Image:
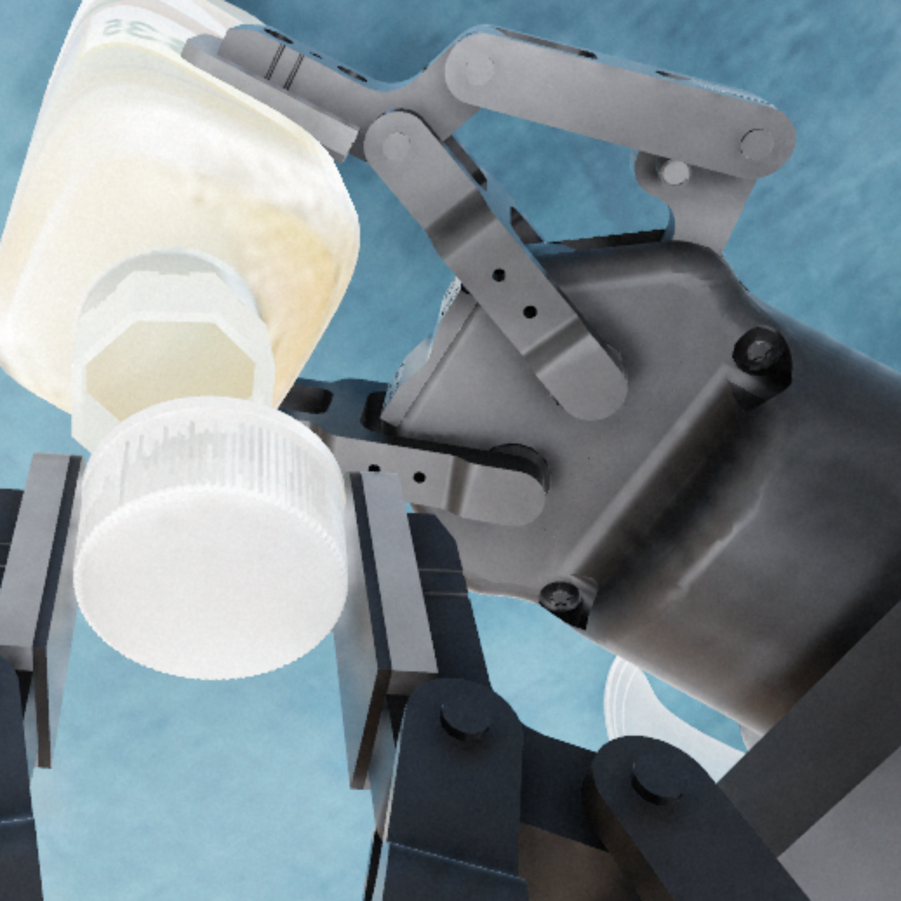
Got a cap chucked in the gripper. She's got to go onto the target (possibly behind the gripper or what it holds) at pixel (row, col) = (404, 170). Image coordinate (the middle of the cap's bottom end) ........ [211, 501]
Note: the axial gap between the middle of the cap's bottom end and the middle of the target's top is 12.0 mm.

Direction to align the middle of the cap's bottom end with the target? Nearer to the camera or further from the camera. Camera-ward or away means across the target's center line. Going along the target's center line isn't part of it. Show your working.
Leading end at [211, 501], target at [170, 404]
Gap along the axis ≈ 12.0 mm
Pushed straight on, it lands at [208, 455]
Its miss has a component of 53.3 px further from the camera
Scale that way ≈ 5.82 px/mm
Offset = 53.3 / 5.82 = 9.2 mm
Answer: Nearer

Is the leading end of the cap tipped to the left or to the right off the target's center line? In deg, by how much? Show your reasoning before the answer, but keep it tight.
Leading end at [211, 501]
10 mm back along its center line: [210, 550]
If it were straight, that would be at [215, 544]
The difference has a component of 5.0 px to the left
At about 7.54 px/mm, that's 5.0 / 7.54 = 0.7 mm
Its back end leans asin(0.7 / 10) = 4° that way, so its leading end points to the right
Answer: Right, 4°

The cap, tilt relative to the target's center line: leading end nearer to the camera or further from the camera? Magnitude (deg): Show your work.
If it were straight, the cap would be seen about 35° from end-on
It's seen about 41° from end-on
Its back end leans 41 - 35 = 6° further from the camera, so its leading end points nearer to the camera
Answer: Nearer, 6°
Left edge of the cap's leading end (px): [81, 501]
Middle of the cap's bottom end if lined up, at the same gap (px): [171, 447]
